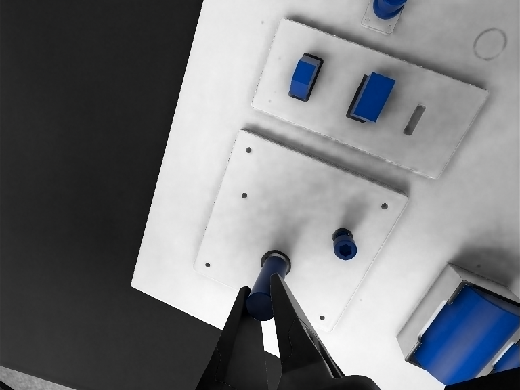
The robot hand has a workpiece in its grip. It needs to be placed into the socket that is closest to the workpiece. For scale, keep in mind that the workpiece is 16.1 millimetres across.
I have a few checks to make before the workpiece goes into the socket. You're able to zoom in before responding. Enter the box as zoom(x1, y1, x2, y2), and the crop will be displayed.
zoom(240, 230, 340, 330)
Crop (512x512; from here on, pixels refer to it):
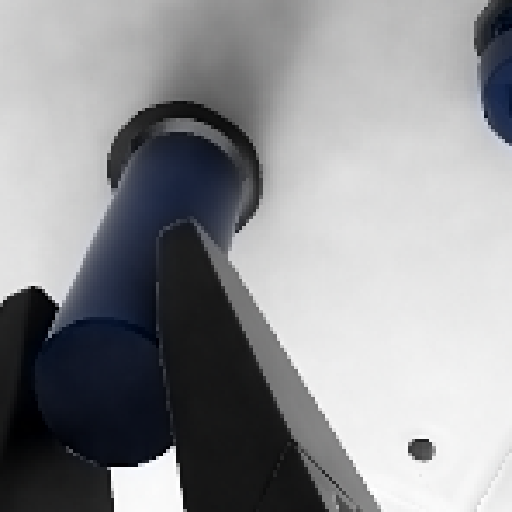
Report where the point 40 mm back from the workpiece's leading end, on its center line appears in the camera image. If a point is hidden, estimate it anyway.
(126, 346)
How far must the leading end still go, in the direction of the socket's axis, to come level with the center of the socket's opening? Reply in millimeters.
3 mm
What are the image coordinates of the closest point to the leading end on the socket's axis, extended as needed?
(181, 185)
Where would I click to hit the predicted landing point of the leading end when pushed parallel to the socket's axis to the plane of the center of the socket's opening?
(186, 178)
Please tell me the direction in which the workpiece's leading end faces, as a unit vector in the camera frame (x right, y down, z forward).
[0.21, -0.16, 0.97]
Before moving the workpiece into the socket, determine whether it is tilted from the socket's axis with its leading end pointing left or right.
right
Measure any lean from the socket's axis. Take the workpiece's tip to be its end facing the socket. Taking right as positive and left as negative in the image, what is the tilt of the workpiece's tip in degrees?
2°
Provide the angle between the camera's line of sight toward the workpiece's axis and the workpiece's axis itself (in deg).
26°
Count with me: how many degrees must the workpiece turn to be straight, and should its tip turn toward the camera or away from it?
5 degrees, toward the camera.
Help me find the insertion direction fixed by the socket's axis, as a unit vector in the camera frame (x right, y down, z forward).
[0.20, -0.25, 0.95]
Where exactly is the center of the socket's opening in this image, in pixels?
(184, 176)
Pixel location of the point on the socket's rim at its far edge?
(169, 230)
